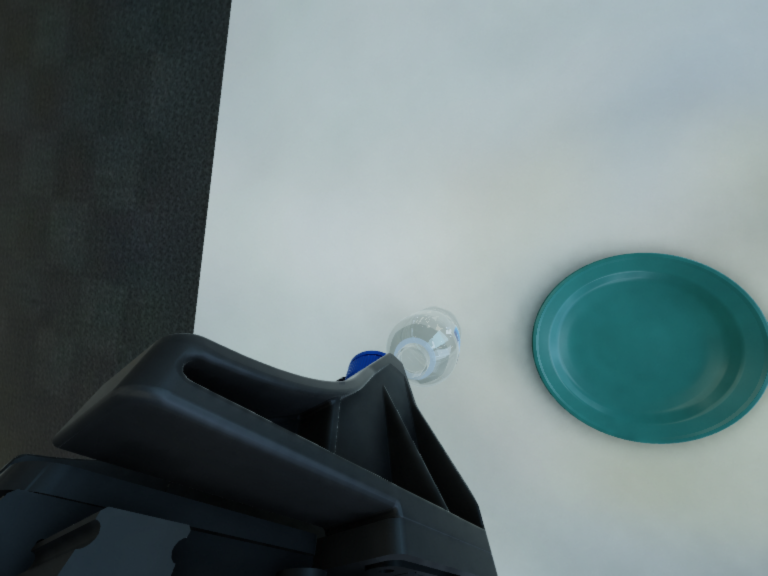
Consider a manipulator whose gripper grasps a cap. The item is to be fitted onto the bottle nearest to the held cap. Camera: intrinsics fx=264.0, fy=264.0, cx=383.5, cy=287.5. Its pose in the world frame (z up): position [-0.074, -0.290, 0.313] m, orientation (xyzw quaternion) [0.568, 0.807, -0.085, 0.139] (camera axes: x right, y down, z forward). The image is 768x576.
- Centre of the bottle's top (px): [410, 363]
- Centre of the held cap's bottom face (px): [374, 371]
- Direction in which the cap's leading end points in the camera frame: [0.11, -0.43, 0.90]
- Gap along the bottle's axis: 42.3 mm
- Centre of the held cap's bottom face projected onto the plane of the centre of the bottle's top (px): [395, 352]
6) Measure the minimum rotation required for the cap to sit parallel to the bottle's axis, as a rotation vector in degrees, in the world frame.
[18, -19, 0]
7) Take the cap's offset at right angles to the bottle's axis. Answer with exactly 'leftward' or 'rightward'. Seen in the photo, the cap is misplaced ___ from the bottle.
leftward
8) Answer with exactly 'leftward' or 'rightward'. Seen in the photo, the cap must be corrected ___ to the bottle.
rightward
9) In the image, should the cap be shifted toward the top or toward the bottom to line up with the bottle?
Toward the bottom
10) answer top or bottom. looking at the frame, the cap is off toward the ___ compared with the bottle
top
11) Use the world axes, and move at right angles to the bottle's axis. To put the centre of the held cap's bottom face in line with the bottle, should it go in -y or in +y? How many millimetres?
+y, 12.7 mm
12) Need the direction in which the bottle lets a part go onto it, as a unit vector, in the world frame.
[0.00, 0.00, -1.00]
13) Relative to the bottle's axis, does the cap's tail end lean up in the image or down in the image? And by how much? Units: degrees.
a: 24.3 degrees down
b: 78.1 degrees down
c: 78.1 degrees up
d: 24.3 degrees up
a
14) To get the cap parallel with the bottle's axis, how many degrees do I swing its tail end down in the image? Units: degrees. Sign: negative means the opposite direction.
-24.3
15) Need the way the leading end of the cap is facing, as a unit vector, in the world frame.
[-0.33, -0.31, -0.89]
